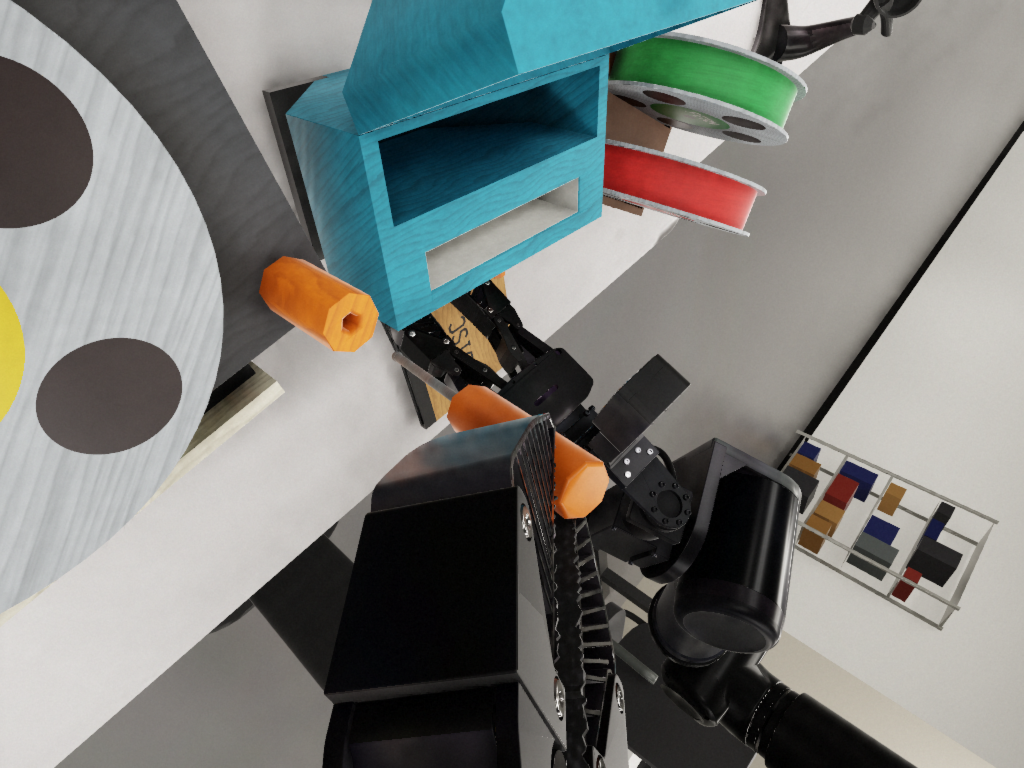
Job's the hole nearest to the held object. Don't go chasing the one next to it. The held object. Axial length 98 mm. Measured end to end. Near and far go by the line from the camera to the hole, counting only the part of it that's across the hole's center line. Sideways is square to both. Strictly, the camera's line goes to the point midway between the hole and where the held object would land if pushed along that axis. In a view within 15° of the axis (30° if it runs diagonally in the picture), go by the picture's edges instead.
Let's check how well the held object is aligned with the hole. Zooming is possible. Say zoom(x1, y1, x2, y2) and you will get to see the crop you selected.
zoom(330, 270, 500, 440)
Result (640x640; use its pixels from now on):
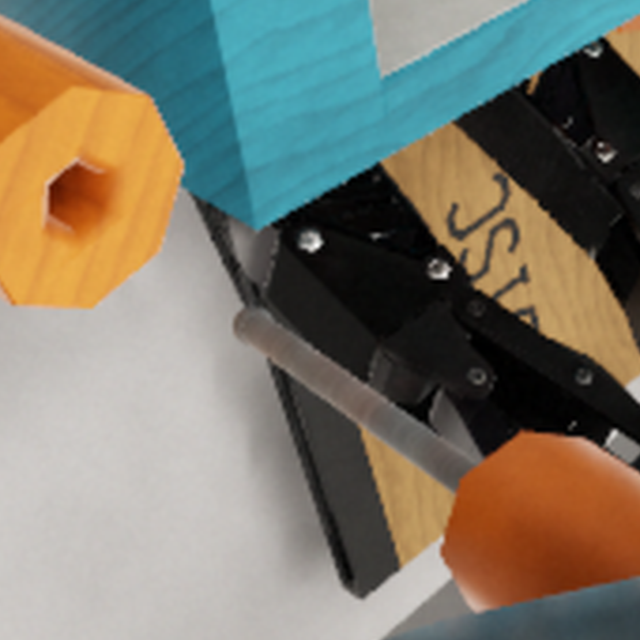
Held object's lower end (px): (244, 320)
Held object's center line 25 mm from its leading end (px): (375, 413)
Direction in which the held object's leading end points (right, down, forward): [-0.57, -0.34, 0.74]
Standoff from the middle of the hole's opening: 23.4 mm
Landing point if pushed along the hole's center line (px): (92, 227)
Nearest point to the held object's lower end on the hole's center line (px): (236, 292)
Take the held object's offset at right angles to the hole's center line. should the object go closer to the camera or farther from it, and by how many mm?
closer to the camera, 2.6 mm
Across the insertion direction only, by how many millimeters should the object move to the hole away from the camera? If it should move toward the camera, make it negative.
-2.6 mm
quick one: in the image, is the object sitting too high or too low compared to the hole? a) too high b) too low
b
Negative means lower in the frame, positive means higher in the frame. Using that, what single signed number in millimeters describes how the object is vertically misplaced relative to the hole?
-1.7 mm
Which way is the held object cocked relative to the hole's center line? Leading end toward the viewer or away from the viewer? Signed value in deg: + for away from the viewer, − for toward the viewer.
15
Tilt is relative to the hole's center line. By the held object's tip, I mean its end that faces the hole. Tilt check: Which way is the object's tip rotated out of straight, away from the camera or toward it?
The tip is rotated 15° away from the camera.
